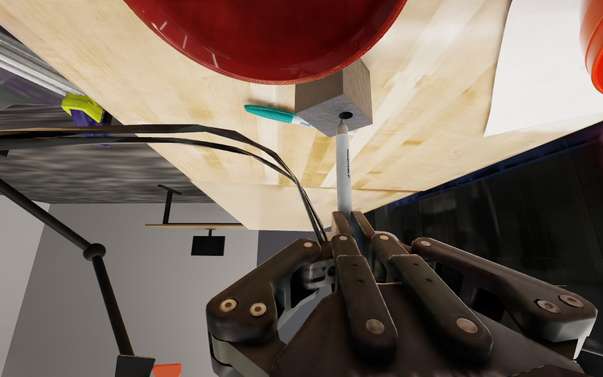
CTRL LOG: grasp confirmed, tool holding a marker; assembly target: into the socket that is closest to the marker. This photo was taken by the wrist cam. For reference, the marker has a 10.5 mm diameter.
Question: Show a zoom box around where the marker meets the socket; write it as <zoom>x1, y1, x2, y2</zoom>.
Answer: <zoom>280, 90, 380, 190</zoom>
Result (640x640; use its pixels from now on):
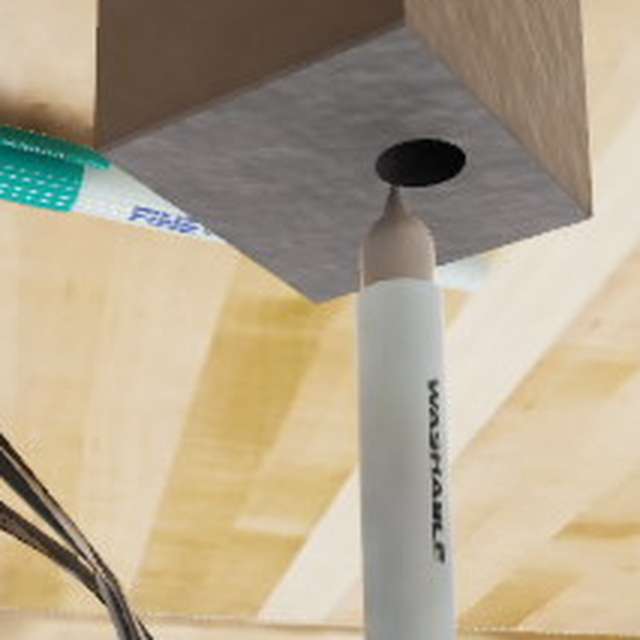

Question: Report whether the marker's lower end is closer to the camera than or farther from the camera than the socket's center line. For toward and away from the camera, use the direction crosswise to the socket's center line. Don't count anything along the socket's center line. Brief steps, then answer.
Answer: Leading end at [394, 186], socket at [420, 163]
Gap along the axis ≈ 4.0 mm
Pushed straight in, it lands at [393, 157]
Its miss has a component of 8.9 px closer to the camera
Scale that way ≈ 4.37 px/mm
Offset = 8.9 / 4.37 = 2.0 mm
Answer: Closer

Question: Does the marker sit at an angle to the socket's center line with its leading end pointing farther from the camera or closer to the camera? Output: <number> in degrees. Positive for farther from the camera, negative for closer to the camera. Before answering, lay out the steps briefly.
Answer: Leading end at [394, 186]
50 mm back along its center line: [408, 584]
If it were straight, that would be at [404, 583]
The difference has a component of 1.5 px farther from the camera
At about 2.41 px/mm, that's 1.5 / 2.41 = 0.6 mm
Its back end leans asin(0.6 / 50) = 1° that way, so its leading end points closer to the camera
Answer: -1

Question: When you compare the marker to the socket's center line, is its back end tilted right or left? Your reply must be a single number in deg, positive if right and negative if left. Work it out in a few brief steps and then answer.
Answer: Leading end at [394, 186]
50 mm back along its center line: [408, 584]
If it were straight, that would be at [404, 583]
The difference has a component of 3.1 px right
At about 8.91 px/mm, that's 3.1 / 8.91 = 0.3 mm
Its back end leans asin(0.3 / 50) = 0° that way
Answer: 0
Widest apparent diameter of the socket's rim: 91 px
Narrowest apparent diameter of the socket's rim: 48 px
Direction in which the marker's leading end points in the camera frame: [0.01, -0.97, 0.23]
